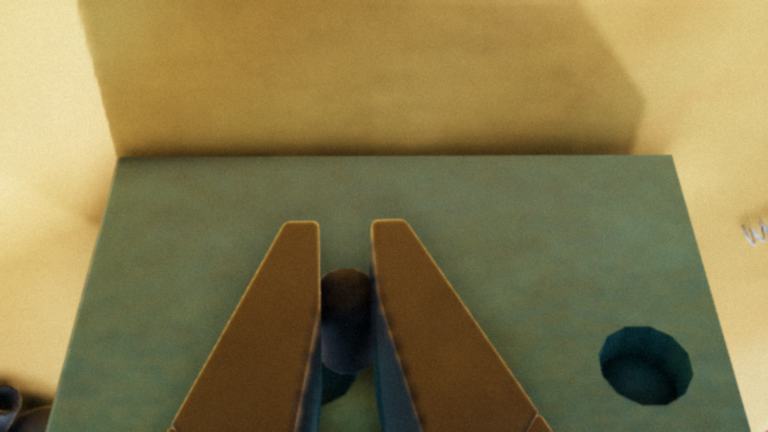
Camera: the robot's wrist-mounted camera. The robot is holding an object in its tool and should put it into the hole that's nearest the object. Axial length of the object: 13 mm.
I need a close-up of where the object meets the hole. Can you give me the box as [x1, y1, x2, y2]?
[210, 102, 540, 432]
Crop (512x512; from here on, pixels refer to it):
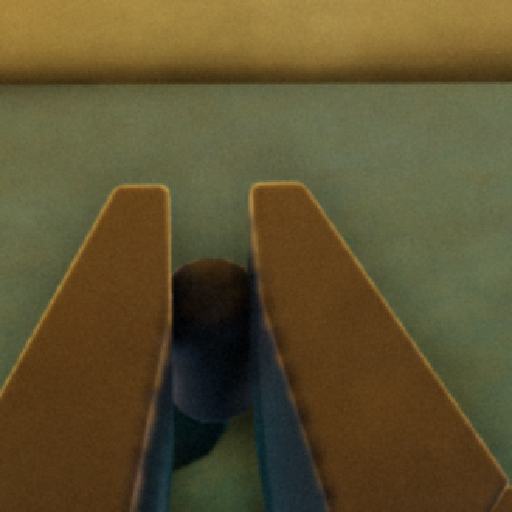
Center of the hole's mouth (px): (158, 408)
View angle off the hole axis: 31.7°
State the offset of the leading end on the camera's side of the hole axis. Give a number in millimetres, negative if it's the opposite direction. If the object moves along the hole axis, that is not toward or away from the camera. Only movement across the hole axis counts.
2.9
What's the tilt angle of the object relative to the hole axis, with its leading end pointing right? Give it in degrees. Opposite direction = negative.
-1.1
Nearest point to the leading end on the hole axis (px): (153, 366)
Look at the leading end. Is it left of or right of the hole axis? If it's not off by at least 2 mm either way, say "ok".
Right
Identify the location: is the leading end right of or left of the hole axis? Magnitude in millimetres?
Right, 5.0 mm
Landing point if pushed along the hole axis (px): (216, 431)
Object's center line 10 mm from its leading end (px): (210, 310)
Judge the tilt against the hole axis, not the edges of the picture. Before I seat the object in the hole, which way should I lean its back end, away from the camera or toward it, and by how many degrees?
Toward the camera, by 5.9 degrees.
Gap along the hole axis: 7.0 mm
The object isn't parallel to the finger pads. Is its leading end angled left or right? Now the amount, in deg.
Right, 1.8°
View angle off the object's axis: 38.3°
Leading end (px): (214, 388)
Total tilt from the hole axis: 6.0°
